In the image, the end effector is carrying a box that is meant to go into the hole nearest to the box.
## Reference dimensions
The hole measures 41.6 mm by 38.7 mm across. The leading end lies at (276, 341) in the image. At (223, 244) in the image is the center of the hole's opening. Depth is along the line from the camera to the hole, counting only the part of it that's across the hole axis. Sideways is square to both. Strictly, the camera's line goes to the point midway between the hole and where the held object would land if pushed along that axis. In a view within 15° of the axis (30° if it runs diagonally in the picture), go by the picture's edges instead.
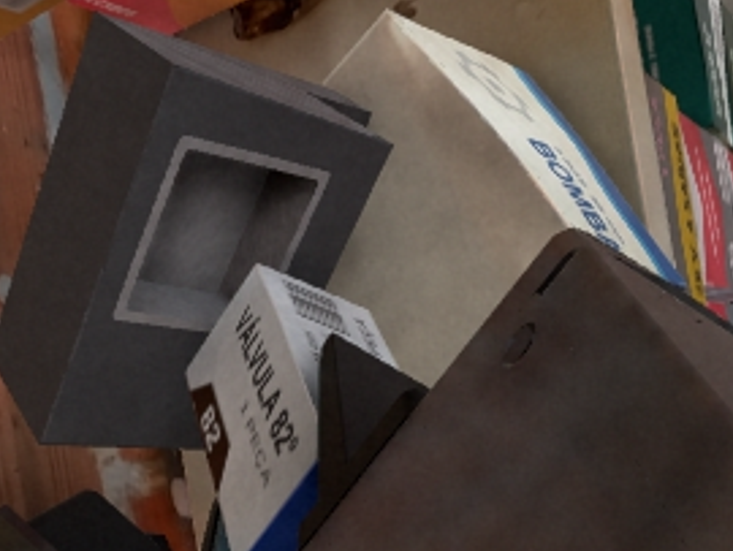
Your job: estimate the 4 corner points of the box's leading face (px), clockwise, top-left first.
(258, 255), (370, 310), (292, 415), (183, 372)
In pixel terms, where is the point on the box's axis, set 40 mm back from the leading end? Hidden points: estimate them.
(311, 438)
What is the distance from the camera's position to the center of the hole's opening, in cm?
20.8 cm
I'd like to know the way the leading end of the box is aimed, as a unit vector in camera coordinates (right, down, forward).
[-0.18, -0.59, 0.79]
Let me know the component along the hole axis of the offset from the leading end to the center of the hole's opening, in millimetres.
7.9 mm
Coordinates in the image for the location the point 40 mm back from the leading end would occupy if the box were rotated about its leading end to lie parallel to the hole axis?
(367, 431)
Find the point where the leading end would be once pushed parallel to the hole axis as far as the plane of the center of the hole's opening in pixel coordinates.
(261, 325)
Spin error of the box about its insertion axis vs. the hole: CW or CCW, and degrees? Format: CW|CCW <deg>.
CW 6.3
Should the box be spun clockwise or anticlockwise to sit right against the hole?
anticlockwise
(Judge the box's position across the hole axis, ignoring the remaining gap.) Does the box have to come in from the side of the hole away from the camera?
Yes
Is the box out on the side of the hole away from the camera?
Yes
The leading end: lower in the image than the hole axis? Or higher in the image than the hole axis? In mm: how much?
lower, 8.3 mm
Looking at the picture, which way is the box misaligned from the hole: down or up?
Down
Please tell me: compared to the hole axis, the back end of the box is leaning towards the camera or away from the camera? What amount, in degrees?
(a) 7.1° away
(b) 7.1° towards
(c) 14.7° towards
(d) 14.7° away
c
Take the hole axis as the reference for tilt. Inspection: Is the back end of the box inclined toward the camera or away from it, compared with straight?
The back end is inclined 14.7° toward the camera.
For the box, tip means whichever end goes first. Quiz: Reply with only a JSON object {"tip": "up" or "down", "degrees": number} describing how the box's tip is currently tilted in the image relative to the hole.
{"tip": "up", "degrees": 13.6}
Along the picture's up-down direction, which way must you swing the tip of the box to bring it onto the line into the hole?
Downward
